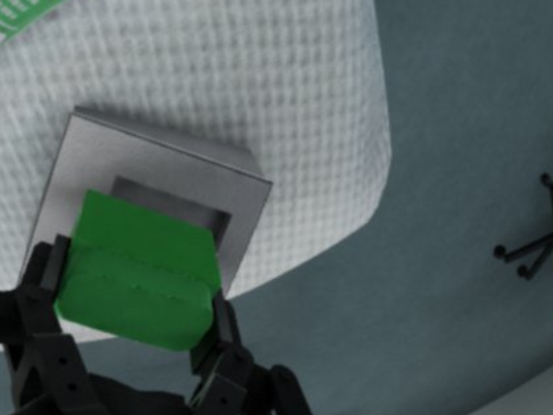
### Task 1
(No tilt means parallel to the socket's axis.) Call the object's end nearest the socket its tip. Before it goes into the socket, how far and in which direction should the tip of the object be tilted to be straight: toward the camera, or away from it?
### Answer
16° away from the camera
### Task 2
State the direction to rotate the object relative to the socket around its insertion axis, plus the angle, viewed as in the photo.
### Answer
counterclockwise, 2°
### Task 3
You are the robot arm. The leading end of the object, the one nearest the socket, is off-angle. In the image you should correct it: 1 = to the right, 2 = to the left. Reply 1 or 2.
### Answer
2
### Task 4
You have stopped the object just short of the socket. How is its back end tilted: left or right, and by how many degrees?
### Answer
Left, 2°
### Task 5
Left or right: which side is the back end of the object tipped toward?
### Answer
Left
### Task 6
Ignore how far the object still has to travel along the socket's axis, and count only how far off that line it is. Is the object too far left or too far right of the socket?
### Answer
left
